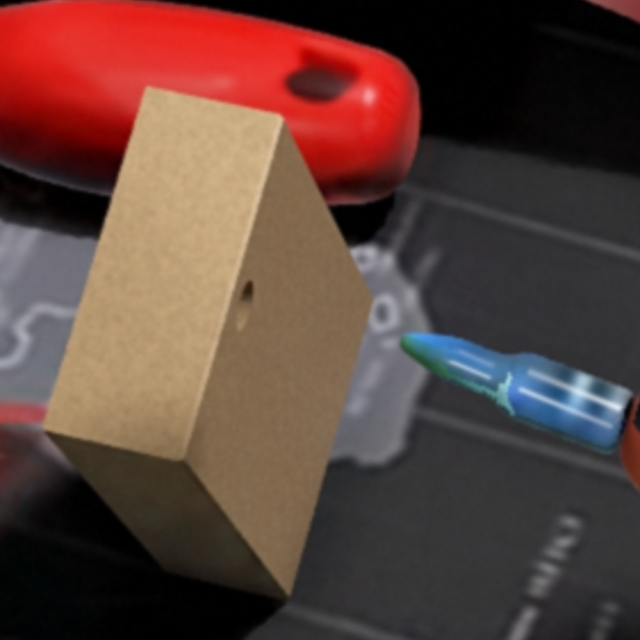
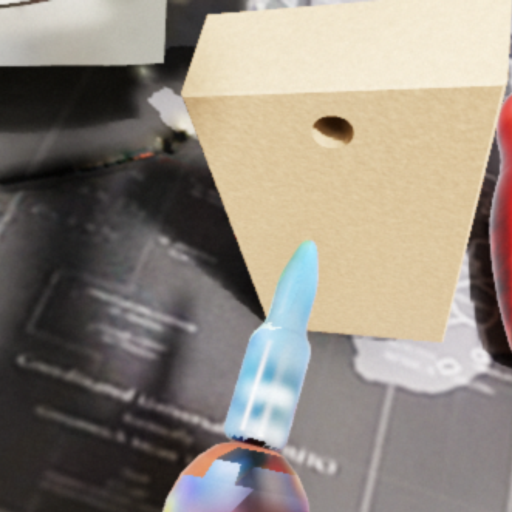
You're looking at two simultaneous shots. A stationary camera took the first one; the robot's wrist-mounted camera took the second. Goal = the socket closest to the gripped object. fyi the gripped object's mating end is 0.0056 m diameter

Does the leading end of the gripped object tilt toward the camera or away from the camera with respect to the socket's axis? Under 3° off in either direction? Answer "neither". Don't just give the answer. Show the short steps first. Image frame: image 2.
If it were straight, the gripped object would be seen about 55° from end-on
It's seen about 65° from end-on
Its back end leans 65 - 55 = 10° away from the camera, so its leading end points toward the camera
Final answer: toward
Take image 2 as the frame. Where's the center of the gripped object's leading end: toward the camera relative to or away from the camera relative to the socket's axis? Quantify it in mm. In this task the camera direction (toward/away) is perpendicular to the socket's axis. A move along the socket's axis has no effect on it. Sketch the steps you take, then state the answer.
Image 2: leading end at (309, 241), socket at (332, 132)
Image 1: leading end at (400, 340), socket at (244, 305)
Let g be the gap along the axis, d the offset away from image 2's camera, and s the offset to the right in image 2
s ≈ -0.2 mm
In image 2 it looks 14.1 mm out along the axis: 0.71 g + 0.71 d = 14.1
In image 1 it looks 19.6 mm out along the axis: 0.97 g + 0.22 d + 0.11 s = 19.6
Solving: g = 20.3 mm, d = -0.5 mm
Final answer: toward, 0.5 mm
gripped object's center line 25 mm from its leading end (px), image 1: (595, 403)
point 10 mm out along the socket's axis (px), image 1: (321, 322)
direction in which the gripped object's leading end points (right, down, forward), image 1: [-0.95, -0.30, 0.08]
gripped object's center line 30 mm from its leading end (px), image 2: (262, 453)
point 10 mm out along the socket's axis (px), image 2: (321, 184)
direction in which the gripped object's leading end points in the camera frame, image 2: [0.23, -0.96, 0.19]
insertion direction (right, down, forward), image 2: [0.21, -0.91, 0.35]
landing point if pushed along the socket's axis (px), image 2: (331, 130)
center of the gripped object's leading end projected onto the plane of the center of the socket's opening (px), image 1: (244, 305)
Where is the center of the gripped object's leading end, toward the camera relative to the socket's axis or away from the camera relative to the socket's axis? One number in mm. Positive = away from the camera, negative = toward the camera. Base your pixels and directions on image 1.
-0.3
